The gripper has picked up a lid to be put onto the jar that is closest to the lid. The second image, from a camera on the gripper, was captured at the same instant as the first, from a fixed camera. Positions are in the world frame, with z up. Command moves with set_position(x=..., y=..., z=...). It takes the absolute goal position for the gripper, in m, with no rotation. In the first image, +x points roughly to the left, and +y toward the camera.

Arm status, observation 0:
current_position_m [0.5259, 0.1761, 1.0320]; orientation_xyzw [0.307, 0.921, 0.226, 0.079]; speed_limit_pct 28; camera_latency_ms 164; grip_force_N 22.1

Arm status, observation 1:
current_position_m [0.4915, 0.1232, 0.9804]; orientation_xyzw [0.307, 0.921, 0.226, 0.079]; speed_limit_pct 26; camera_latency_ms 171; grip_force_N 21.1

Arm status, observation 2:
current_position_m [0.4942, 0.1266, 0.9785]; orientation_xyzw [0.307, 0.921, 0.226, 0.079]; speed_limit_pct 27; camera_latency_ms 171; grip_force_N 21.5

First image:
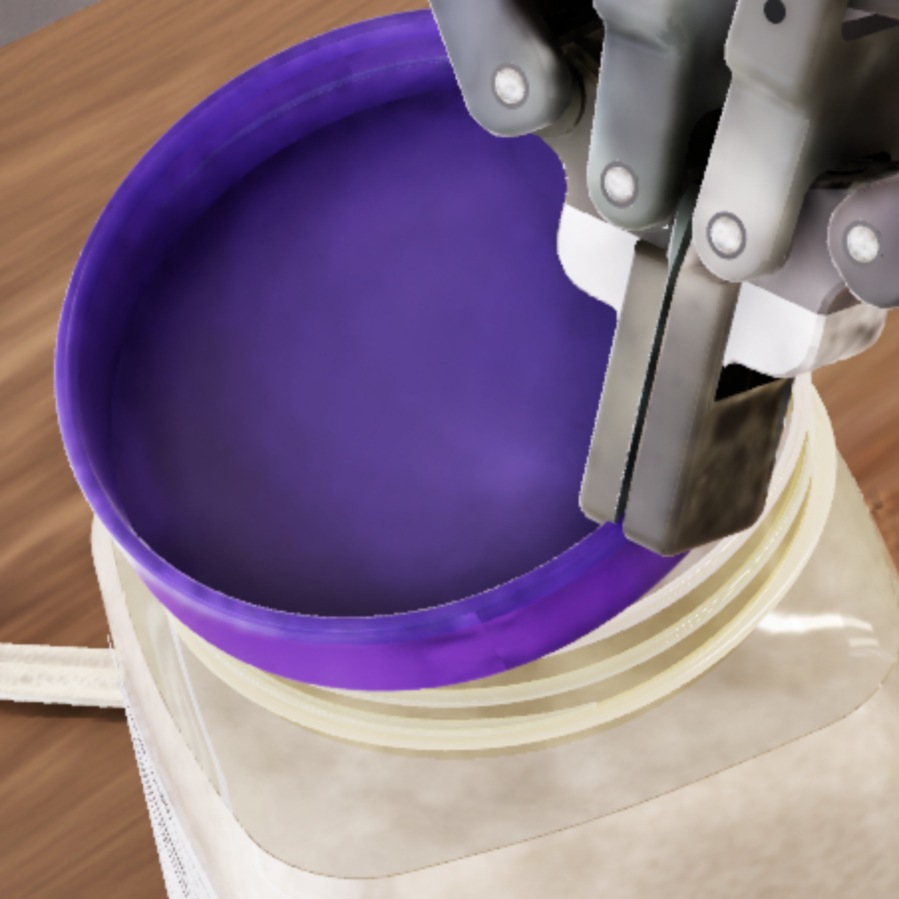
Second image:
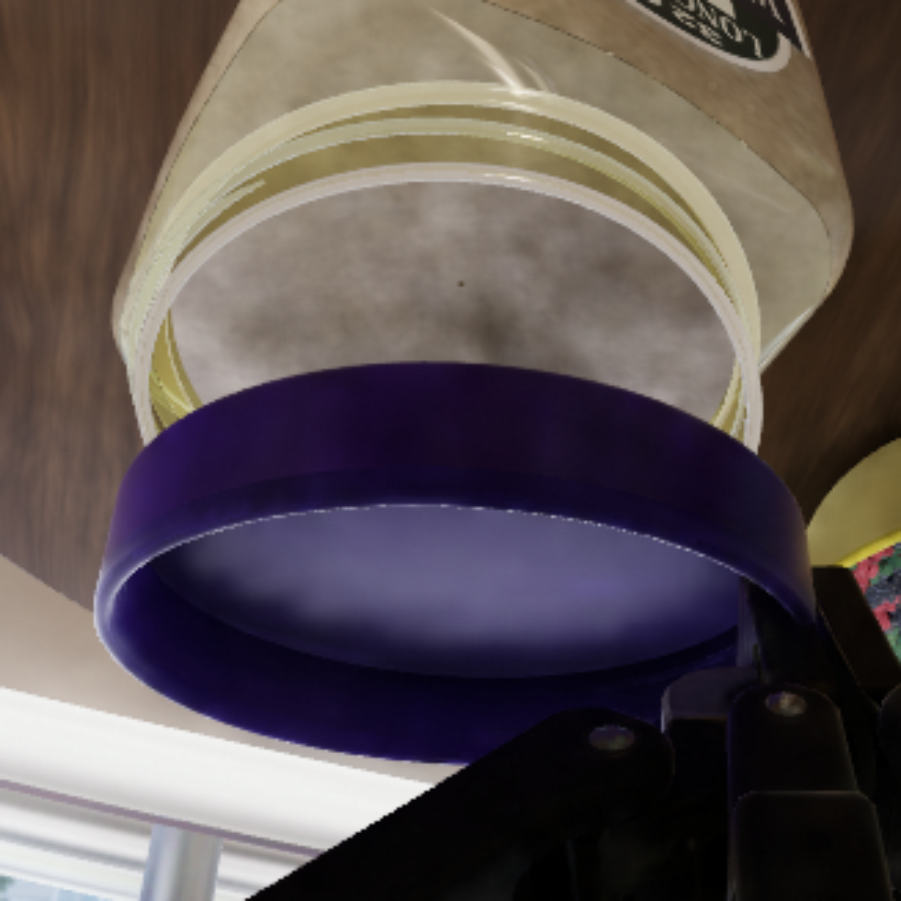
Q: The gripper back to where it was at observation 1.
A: set_position(x=0.4915, y=0.1232, z=0.9804)

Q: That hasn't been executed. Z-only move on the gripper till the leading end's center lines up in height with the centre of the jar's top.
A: set_position(x=0.4942, y=0.1266, z=0.9647)

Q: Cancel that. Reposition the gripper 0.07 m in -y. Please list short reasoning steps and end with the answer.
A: Now at [0.4942, 0.1266, 0.9785]
Move by [0.0000, -0.0700, 0.0000]
x: 0.4942 + 0.0000 = 0.4942
y: 0.1266 - 0.0700 = 0.0566
z: 0.9785 + 0.0000 = 0.9785
=> set_position(x=0.4942, y=0.0566, z=0.9785)
